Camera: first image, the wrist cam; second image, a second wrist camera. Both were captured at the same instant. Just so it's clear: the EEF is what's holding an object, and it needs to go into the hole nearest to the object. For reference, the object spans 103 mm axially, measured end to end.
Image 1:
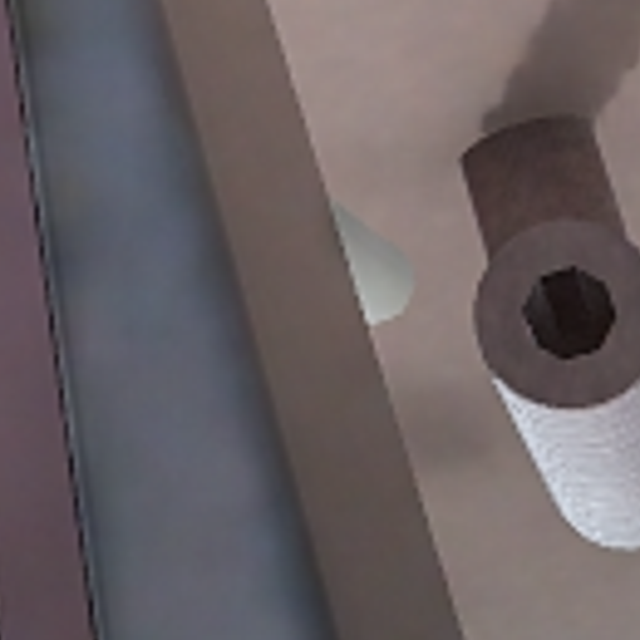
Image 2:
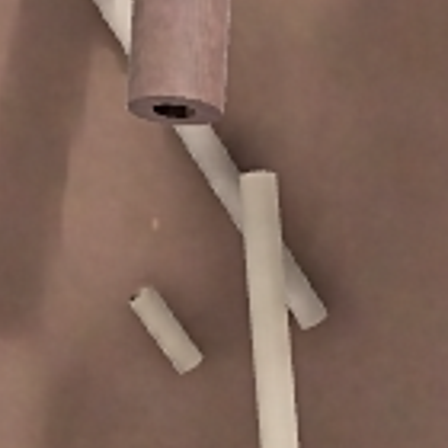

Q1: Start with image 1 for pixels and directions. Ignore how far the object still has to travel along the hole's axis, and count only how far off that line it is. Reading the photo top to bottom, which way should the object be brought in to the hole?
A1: Toward the bottom
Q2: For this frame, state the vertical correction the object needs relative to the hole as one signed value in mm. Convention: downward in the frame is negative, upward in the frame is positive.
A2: -0.7 mm
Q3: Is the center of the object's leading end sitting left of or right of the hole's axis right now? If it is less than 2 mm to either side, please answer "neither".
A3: Left
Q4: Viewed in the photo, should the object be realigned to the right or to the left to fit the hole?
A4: Right
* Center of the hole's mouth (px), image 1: (569, 313)
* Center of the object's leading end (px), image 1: (376, 282)
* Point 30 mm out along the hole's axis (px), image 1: (521, 181)
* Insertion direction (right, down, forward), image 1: [0.16, 0.38, 0.91]
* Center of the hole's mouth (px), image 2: (175, 111)
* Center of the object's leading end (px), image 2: (257, 176)
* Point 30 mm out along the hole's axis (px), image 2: (159, 368)
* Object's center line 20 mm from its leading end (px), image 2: (271, 343)
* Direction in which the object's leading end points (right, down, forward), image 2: [-0.09, -0.99, 0.11]
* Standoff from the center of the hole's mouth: 6.2 mm
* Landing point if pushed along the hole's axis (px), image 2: (260, 125)
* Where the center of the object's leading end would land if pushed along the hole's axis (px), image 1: (390, 306)
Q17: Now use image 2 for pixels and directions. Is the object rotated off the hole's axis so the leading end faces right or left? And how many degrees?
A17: Left, 7°
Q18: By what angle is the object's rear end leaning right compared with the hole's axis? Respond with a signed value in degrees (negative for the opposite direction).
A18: 7
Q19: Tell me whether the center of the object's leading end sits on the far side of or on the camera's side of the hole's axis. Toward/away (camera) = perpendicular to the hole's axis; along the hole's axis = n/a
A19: Far side
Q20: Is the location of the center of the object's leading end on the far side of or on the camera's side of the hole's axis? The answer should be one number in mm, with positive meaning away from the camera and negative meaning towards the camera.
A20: 2.7
